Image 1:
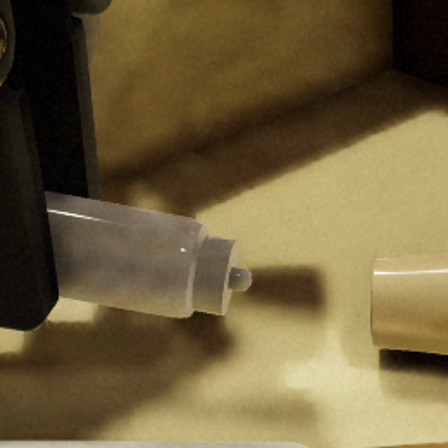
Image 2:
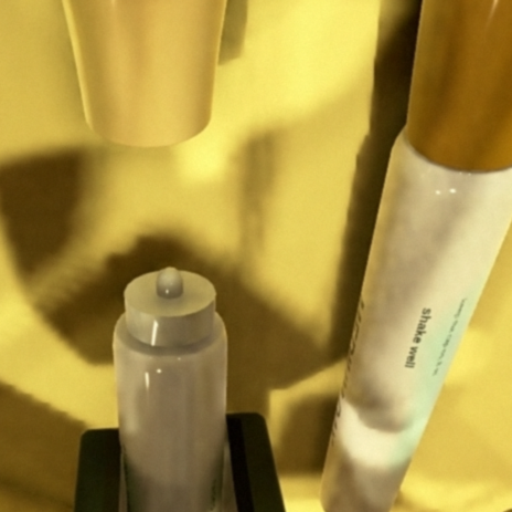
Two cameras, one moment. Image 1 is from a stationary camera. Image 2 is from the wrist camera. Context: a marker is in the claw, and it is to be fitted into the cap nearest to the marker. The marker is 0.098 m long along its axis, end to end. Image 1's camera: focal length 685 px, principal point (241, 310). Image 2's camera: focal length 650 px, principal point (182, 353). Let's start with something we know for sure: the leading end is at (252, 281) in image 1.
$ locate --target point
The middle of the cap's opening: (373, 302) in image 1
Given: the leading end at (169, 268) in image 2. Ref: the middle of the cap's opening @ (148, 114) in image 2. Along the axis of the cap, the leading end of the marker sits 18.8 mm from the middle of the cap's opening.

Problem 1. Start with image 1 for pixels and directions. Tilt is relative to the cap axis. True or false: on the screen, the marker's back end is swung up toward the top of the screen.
True
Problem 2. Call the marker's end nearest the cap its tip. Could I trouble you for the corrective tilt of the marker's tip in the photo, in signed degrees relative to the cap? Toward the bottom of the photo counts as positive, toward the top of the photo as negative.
-10°
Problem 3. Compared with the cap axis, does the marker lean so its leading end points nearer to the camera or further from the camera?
Further
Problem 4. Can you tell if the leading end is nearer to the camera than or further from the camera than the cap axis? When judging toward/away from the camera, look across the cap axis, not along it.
Nearer
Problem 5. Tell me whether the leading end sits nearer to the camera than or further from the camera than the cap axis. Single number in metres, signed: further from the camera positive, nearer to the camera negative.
-0.005
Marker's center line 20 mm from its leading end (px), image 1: (131, 259)
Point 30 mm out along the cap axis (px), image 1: (194, 300)
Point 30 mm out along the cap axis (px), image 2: (155, 301)
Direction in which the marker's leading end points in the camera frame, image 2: [-0.01, -0.81, -0.58]
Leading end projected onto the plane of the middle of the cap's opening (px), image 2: (167, 139)
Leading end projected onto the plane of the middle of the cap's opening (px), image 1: (371, 281)
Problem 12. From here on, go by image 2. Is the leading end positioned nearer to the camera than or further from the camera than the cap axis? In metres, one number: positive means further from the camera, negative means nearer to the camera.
-0.005
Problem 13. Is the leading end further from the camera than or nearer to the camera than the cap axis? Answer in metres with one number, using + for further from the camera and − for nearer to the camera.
-0.005
